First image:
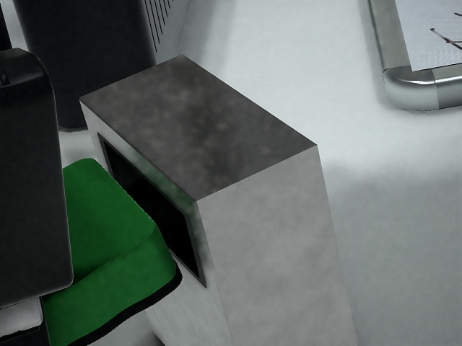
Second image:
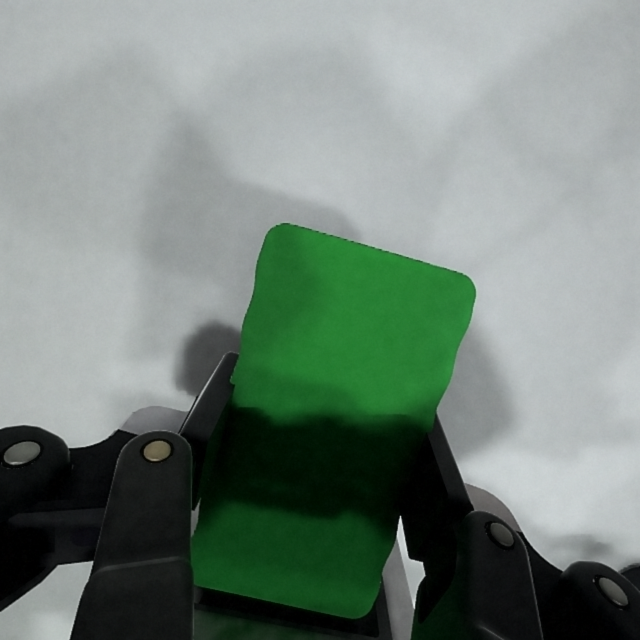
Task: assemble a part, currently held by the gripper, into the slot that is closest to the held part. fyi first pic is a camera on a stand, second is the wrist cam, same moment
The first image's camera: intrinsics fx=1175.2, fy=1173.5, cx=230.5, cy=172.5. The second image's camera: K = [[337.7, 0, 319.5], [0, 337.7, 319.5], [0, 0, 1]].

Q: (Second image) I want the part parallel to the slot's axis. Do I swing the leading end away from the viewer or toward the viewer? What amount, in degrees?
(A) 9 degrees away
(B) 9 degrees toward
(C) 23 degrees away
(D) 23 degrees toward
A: A
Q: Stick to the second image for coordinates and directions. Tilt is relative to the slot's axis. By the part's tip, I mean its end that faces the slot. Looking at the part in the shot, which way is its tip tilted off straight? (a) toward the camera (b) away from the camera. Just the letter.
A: a
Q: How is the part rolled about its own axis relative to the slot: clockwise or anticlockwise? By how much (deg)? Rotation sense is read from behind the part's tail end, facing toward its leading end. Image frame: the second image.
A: 0 degrees
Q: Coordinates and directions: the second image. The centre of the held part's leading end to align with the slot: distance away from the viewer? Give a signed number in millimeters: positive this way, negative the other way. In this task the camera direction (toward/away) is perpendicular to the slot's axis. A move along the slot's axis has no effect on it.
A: 3.2
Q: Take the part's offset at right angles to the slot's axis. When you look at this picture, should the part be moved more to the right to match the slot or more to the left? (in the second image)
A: right
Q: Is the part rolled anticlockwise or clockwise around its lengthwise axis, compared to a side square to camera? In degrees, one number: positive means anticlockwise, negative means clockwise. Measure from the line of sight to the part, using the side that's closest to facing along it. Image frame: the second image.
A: 9
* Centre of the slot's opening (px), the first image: [149, 206]
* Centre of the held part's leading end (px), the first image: [138, 214]
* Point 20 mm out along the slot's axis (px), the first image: [87, 235]
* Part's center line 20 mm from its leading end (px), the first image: [77, 251]
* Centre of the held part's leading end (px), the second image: [278, 574]
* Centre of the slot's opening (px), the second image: [289, 581]
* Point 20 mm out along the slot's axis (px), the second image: [304, 534]
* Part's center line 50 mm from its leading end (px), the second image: [321, 427]
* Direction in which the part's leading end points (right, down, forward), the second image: [-0.27, 0.96, 0.12]
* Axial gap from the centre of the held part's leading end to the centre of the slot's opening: 5.2 mm
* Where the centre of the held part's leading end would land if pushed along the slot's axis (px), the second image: [274, 586]
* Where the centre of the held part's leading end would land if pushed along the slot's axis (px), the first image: [154, 206]
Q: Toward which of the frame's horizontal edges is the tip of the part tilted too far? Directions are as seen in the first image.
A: Toward the top edge
